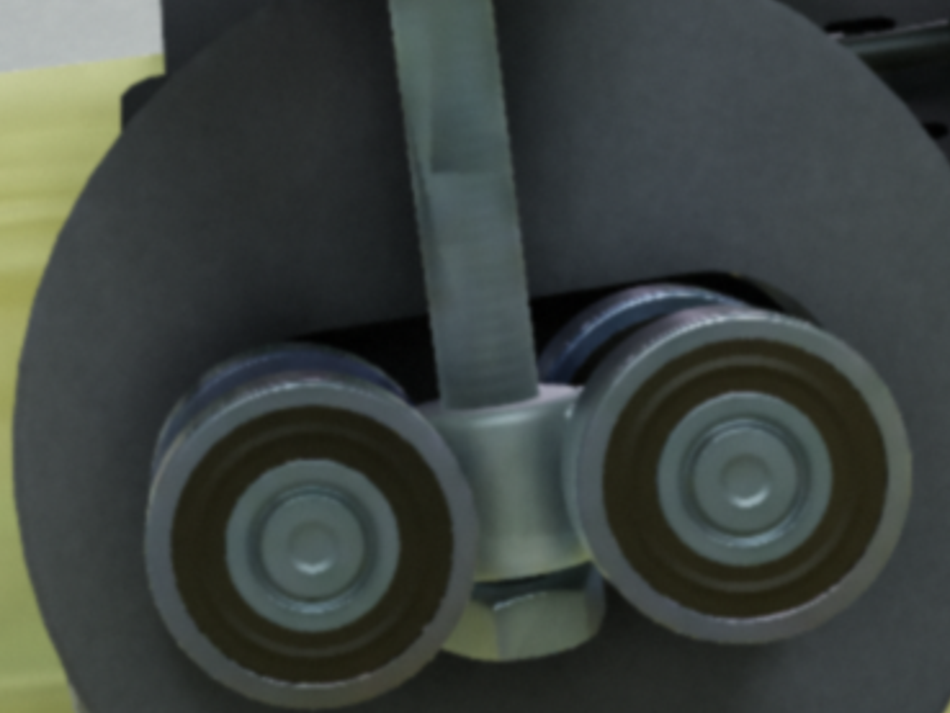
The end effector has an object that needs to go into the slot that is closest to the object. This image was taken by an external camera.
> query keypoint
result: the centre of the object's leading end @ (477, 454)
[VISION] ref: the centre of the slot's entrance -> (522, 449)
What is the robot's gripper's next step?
Move the object 5.7 mm right. Then slide it straight in.

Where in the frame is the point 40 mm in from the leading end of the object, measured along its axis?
(520, 504)

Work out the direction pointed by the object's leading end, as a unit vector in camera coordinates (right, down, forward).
[0.01, -0.10, 0.99]

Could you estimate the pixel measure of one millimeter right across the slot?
8.1

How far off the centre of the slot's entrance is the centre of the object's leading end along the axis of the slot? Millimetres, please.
Hard to tell when looking along the axis: roughly 0 to 21 mm. A look from the side would settle it.

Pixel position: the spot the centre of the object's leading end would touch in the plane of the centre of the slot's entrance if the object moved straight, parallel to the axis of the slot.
(476, 453)
